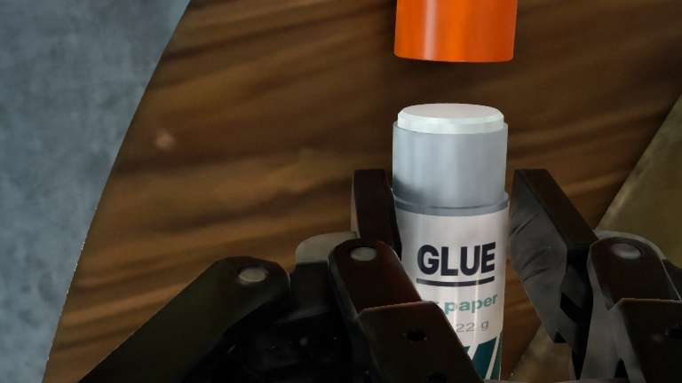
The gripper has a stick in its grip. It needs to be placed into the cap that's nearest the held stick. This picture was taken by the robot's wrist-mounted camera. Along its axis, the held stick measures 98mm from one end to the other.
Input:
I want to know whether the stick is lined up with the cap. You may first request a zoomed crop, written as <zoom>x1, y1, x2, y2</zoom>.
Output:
<zoom>260, 3, 640, 383</zoom>
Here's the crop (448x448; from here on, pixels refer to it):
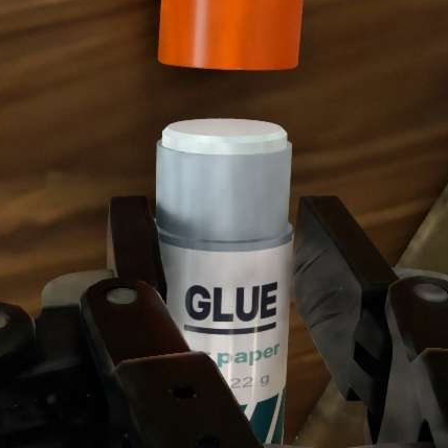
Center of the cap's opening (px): (227, 63)
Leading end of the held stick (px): (224, 125)
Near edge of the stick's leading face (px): (223, 136)
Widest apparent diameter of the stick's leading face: 125 px
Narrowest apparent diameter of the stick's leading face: 19 px
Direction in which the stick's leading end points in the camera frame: [-0.01, -0.97, -0.26]
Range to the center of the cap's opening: 18.2 cm
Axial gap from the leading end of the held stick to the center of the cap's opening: 10 mm
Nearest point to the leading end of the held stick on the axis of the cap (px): (224, 113)

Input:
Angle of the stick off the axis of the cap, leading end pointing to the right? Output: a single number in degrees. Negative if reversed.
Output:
-2

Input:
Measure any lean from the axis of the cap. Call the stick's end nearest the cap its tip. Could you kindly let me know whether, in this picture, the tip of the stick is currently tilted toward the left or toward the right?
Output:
The tip is tilted toward the left.

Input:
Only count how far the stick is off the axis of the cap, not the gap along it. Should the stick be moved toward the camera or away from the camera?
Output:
away from the camera

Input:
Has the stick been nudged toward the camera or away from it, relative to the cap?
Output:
Toward it
